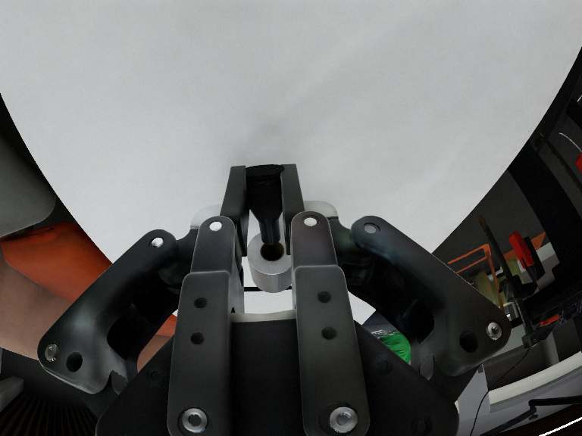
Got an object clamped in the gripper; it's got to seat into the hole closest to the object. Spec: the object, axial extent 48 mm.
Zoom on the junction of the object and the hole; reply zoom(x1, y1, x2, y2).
zoom(210, 170, 310, 270)
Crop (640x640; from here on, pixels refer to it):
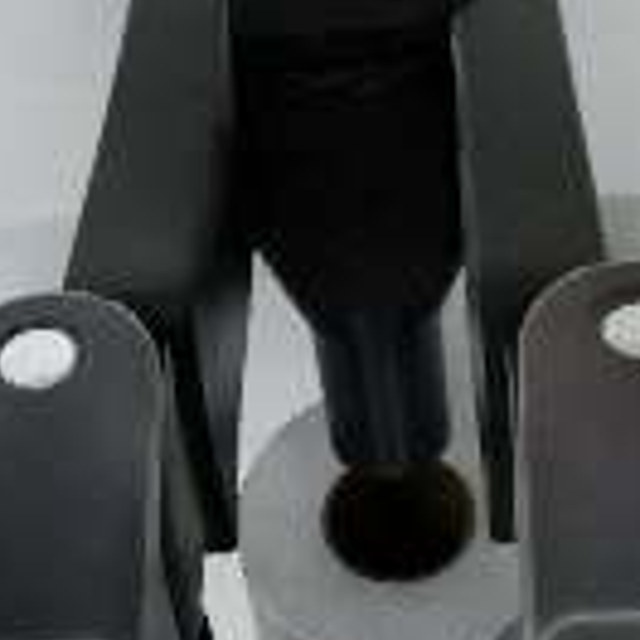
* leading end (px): [390, 434]
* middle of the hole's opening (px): [398, 515]
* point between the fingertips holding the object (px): [350, 89]
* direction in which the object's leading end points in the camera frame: [0.02, 0.68, 0.73]
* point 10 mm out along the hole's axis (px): [396, 460]
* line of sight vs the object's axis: 38.6°
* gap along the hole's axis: 1.02 cm
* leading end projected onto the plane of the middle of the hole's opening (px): [393, 492]

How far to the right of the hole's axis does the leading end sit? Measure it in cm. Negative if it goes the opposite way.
-0.04

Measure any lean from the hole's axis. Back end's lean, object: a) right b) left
b

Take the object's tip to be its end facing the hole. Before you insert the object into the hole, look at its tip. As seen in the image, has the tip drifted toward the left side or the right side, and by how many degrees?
The right side, 2.8 degrees

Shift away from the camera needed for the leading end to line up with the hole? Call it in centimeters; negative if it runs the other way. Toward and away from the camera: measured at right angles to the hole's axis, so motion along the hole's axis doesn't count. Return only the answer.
-0.25

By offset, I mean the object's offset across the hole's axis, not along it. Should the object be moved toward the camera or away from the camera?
toward the camera

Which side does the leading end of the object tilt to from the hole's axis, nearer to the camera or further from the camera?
nearer

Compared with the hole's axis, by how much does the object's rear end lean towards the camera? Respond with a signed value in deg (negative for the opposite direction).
-6.7
